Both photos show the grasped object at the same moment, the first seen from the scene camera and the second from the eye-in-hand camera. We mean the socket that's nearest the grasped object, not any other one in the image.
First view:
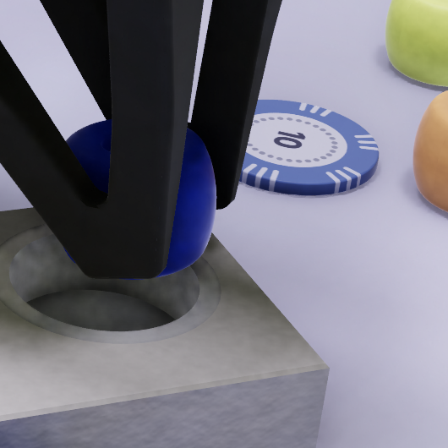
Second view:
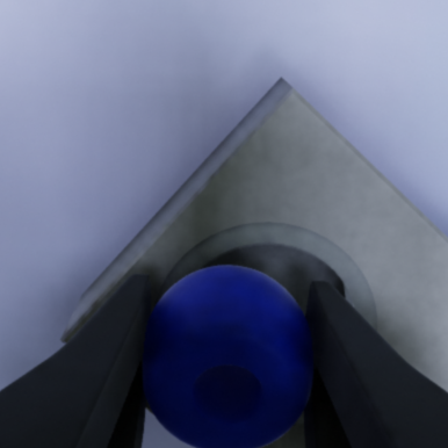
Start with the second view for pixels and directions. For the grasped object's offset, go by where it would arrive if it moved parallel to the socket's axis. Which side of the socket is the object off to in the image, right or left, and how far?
Left, 7 mm

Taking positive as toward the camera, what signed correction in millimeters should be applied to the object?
-3 mm

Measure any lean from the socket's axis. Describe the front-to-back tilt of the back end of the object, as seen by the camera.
Leaning away from the camera

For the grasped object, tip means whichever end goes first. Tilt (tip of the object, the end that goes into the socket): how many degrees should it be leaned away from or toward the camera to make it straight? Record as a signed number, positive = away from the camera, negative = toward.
8°

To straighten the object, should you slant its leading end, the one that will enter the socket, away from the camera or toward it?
away
